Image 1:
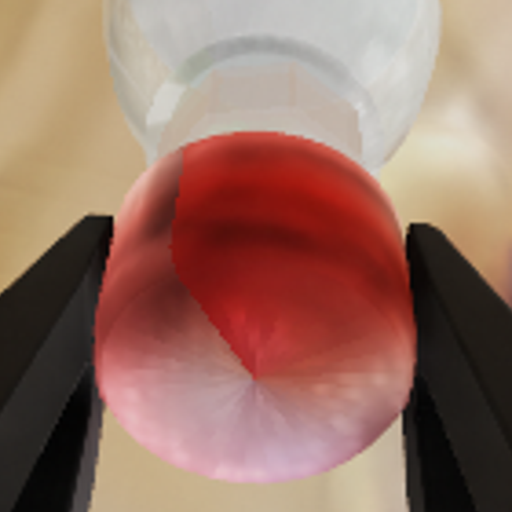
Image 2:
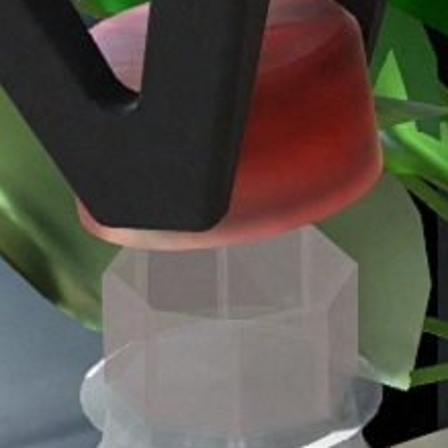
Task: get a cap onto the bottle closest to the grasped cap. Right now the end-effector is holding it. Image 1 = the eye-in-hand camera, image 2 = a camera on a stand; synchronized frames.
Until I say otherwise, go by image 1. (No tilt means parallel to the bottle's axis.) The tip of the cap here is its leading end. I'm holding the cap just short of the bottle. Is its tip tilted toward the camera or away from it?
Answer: Toward the camera.
